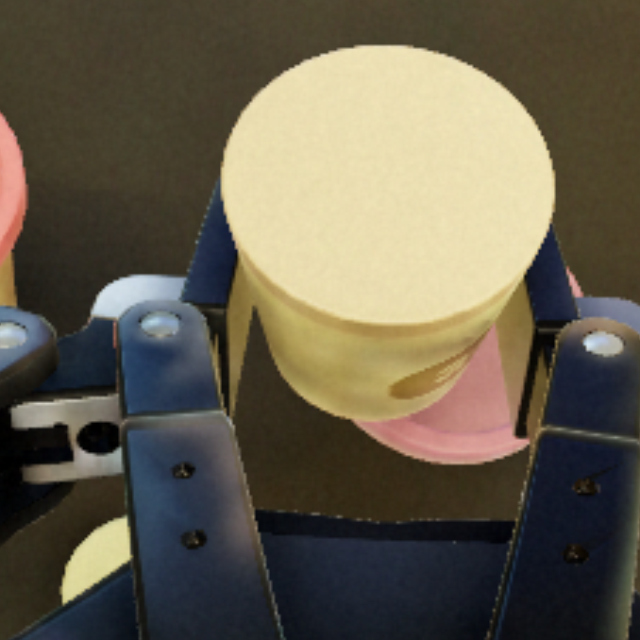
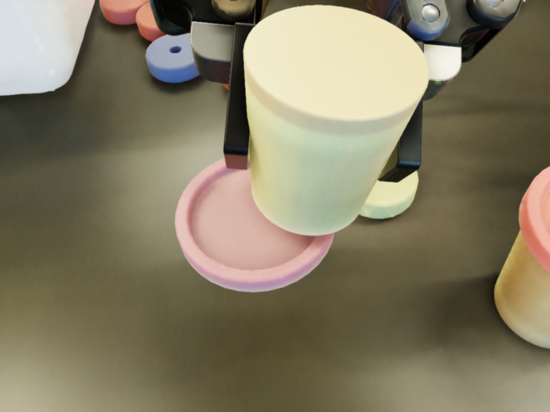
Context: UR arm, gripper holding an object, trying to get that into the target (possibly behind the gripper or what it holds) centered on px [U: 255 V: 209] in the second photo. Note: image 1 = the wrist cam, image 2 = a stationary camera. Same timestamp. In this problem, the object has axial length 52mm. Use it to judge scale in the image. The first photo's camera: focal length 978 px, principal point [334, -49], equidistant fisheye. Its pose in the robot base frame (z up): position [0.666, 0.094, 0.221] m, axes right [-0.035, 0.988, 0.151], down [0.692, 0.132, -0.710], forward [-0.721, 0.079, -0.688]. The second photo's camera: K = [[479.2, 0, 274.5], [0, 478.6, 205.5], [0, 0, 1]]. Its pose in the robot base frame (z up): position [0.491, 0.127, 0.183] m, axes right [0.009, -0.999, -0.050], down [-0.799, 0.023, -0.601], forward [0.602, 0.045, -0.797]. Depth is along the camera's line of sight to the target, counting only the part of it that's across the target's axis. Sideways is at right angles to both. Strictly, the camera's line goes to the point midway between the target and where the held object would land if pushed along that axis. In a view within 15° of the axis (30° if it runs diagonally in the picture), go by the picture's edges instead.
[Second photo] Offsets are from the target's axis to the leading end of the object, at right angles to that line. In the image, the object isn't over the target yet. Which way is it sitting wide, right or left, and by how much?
Right, 18.0 mm
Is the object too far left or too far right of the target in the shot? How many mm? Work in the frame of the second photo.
Right, 18.0 mm
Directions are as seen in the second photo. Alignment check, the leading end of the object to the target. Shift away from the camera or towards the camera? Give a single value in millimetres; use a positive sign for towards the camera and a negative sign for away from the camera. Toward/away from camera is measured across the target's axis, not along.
3.6
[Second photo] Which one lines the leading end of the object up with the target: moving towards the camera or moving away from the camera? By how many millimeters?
Towards, 3.6 mm
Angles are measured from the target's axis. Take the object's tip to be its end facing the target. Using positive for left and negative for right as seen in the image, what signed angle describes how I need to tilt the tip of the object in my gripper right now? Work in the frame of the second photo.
-8°
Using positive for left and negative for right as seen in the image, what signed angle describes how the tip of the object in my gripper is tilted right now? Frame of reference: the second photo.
8°
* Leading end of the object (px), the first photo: [371, 325]
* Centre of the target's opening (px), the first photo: [459, 320]
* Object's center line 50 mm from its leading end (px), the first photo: [388, 180]
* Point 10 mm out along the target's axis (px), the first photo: [473, 297]
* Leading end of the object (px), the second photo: [307, 189]
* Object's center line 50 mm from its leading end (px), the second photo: [335, 63]
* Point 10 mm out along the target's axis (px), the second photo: [252, 190]
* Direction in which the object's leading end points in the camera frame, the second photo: [-0.08, 0.60, 0.79]
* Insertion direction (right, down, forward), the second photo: [0.05, 0.60, 0.80]
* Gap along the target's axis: 4.3 mm
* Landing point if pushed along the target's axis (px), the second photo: [307, 197]
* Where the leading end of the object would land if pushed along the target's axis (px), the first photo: [366, 335]
